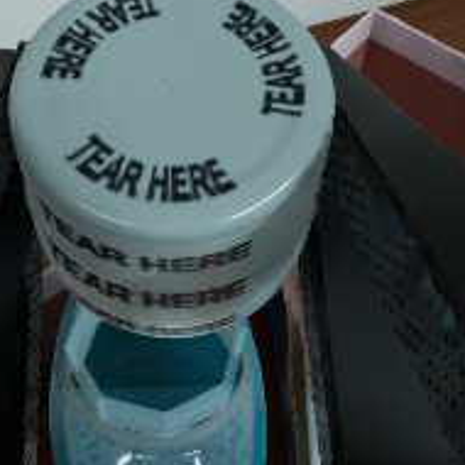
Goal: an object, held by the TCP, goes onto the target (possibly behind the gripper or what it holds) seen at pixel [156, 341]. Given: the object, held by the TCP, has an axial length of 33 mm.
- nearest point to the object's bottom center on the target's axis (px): (154, 266)
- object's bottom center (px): (173, 223)
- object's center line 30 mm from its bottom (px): (171, 99)
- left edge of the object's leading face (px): (46, 220)
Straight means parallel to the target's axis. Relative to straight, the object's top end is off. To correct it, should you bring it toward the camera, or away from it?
away
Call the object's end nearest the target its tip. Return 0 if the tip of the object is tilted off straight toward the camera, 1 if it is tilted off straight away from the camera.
1
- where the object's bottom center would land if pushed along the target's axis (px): (171, 304)
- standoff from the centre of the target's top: 26.8 mm
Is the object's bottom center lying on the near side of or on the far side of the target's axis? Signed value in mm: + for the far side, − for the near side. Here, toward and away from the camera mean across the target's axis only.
6.3
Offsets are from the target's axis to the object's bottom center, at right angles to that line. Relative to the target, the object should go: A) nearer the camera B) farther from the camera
A
